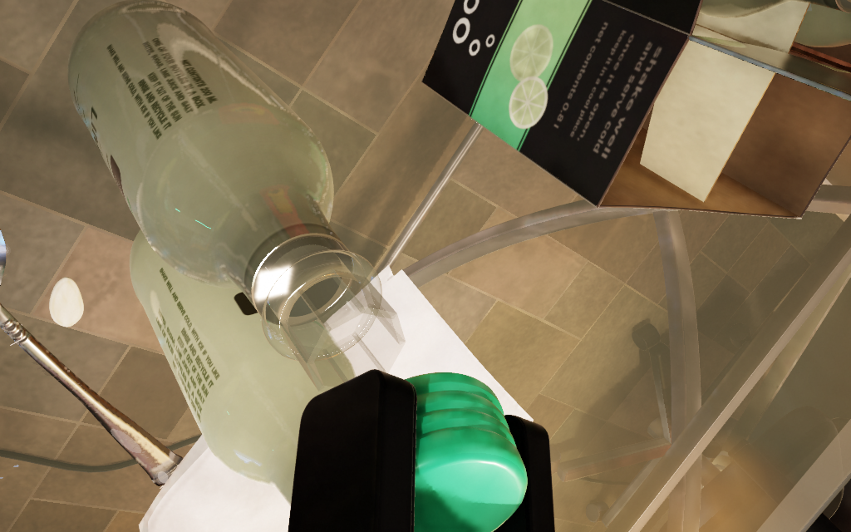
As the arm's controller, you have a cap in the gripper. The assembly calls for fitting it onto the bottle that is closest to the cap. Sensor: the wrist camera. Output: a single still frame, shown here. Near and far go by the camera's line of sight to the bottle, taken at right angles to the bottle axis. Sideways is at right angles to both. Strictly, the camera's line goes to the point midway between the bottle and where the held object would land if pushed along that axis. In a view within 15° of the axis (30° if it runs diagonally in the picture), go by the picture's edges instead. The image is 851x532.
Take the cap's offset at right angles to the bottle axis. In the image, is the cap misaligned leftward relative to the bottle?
No

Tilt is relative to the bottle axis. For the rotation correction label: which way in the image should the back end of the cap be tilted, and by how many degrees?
Right, 16.4°

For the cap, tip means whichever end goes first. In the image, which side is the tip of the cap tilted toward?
Right
